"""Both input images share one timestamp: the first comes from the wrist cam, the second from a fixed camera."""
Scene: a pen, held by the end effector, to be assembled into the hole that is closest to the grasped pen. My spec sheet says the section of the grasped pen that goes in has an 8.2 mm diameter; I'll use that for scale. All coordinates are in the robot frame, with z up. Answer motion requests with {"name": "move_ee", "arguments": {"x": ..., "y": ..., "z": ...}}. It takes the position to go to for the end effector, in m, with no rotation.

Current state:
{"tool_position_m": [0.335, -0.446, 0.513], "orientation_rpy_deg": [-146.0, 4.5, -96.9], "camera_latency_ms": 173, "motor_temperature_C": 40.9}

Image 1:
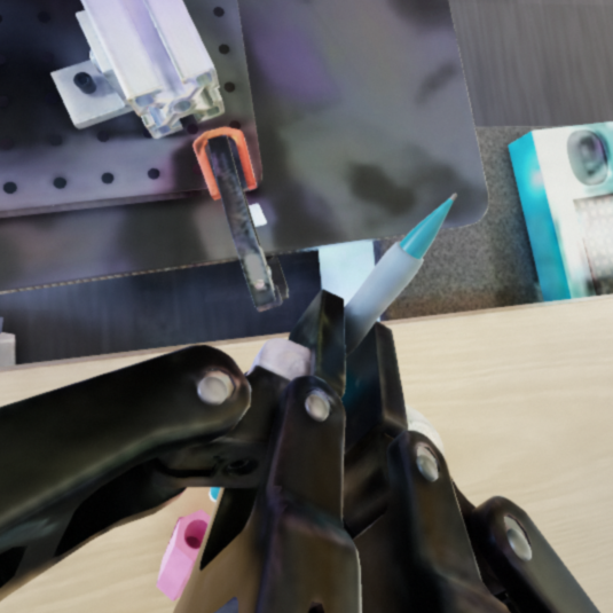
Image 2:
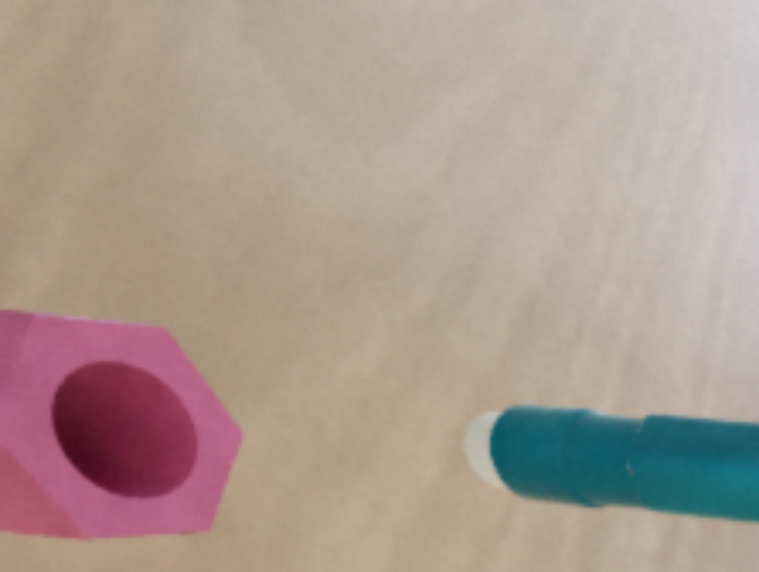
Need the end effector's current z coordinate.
0.513

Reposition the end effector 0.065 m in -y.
{"name": "move_ee", "arguments": {"x": 0.335, "y": -0.511, "z": 0.513}}
